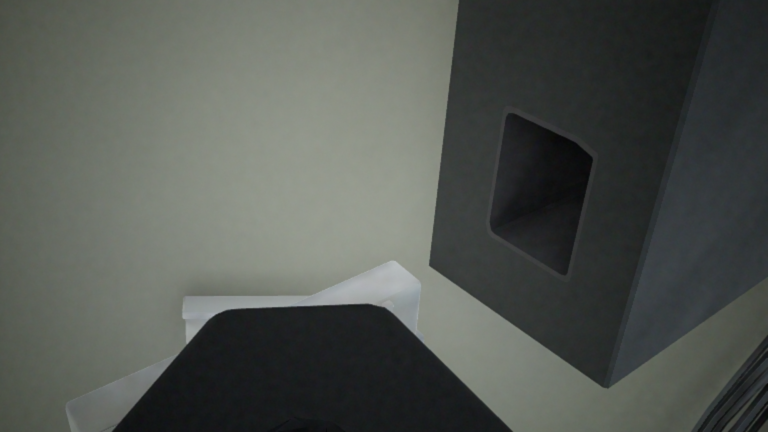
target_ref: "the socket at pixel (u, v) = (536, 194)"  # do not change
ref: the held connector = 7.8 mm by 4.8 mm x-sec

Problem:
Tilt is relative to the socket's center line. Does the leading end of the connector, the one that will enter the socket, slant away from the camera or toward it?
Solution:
toward
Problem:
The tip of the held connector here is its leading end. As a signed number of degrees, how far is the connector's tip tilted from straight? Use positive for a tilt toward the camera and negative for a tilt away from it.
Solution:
+3°
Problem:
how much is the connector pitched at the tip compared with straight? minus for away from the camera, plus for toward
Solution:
+3°
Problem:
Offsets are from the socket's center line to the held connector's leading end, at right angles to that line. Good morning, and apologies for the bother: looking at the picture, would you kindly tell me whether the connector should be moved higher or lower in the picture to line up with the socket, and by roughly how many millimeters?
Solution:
Higher, by 4.2 mm
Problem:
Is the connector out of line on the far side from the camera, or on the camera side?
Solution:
On the far side from the camera, 11.5 mm.
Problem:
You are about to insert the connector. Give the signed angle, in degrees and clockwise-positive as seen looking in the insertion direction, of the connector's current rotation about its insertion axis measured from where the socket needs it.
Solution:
+2°
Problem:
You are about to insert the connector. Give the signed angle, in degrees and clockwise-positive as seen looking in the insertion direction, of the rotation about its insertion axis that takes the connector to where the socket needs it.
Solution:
-2°
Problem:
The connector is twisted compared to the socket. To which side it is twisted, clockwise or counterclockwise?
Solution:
Clockwise
